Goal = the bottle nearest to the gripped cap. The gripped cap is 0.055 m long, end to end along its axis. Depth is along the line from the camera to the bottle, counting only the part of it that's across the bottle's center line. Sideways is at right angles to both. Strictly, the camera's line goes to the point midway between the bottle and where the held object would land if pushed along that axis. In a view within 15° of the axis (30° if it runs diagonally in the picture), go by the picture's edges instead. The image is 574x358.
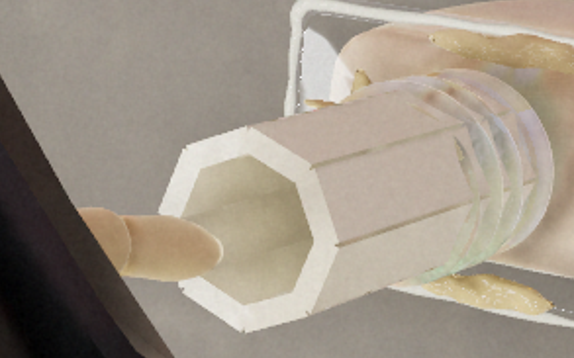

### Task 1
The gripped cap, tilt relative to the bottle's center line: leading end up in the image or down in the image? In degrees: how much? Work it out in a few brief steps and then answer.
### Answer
Leading end at (203,250)
10 mm back along its center line: (104,244)
If it were straight, that would be at (95,283)
The difference has a component of 34.6 px up in the image
At about 20.77 px/mm, that's 34.6 / 20.77 = 1.7 mm
Its back end leans asin(1.7 / 10) = 10° that way, so its leading end points down in the image
Final answer: down, 10°

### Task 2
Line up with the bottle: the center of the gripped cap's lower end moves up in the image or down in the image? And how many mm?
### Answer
up, 0.3 mm

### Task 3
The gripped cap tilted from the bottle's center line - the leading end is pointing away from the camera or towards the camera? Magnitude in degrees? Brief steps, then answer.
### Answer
If it were straight, the gripped cap would be seen about 34° from end-on
It's seen about 29° from end-on
Its back end leans 34 - 29 = 5° towards the camera, so its leading end points away from the camera
Final answer: away, 5°

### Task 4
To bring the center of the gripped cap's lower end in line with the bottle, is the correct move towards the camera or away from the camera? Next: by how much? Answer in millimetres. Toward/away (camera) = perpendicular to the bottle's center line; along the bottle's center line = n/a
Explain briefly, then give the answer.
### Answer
Leading end at (203,250), bottle at (246,229)
Gap along the axis ≈ 5.3 mm
Pushed straight in, it lands at (255,233)
Its miss has a component of 7.0 px towards the camera
Scale that way ≈ 15.71 px/mm
Offset = 7.0 / 15.71 = 0.4 mm
Final answer: away, 0.4 mm

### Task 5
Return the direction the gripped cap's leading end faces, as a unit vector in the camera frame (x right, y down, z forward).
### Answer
[0.58, 0.16, 0.80]

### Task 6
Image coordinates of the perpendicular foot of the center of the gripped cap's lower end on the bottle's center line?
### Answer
(194,245)
